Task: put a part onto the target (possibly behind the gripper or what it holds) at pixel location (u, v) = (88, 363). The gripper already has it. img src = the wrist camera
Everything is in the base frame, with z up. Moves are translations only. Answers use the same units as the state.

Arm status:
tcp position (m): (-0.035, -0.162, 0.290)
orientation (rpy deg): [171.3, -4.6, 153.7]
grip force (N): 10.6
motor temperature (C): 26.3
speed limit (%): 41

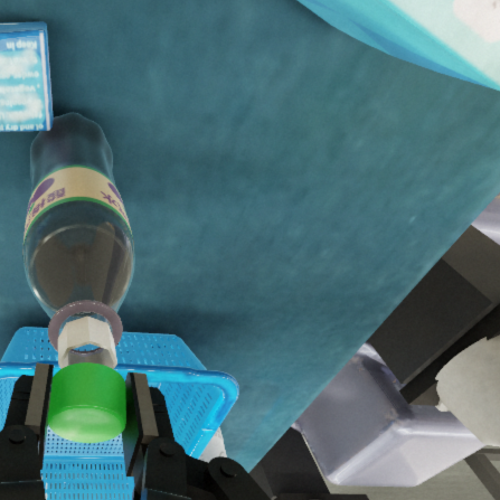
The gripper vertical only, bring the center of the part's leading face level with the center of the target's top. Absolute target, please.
(-0.035, -0.162, 0.279)
